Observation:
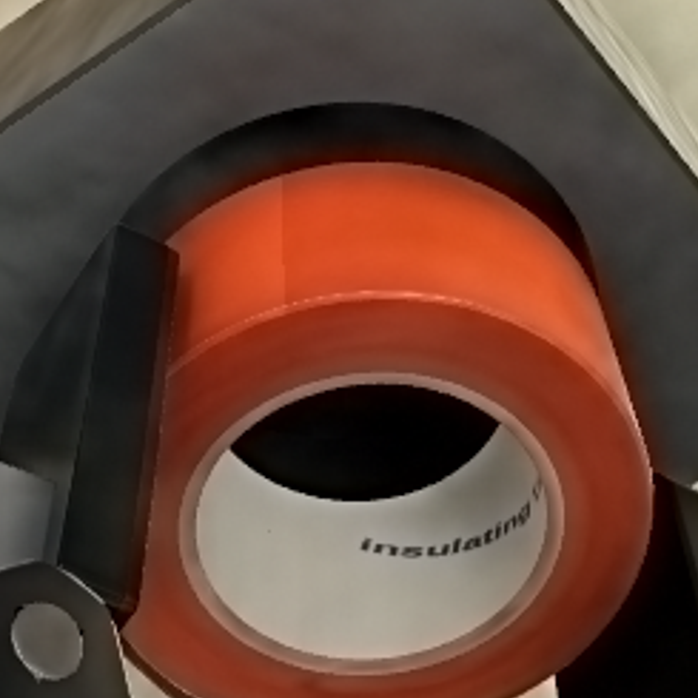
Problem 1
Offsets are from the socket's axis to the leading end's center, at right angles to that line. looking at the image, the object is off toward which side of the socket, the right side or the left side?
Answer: the right side
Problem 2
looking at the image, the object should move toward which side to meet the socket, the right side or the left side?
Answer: the left side
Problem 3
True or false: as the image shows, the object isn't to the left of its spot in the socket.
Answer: True
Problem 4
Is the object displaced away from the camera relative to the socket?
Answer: Yes
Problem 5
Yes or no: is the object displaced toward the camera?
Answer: No
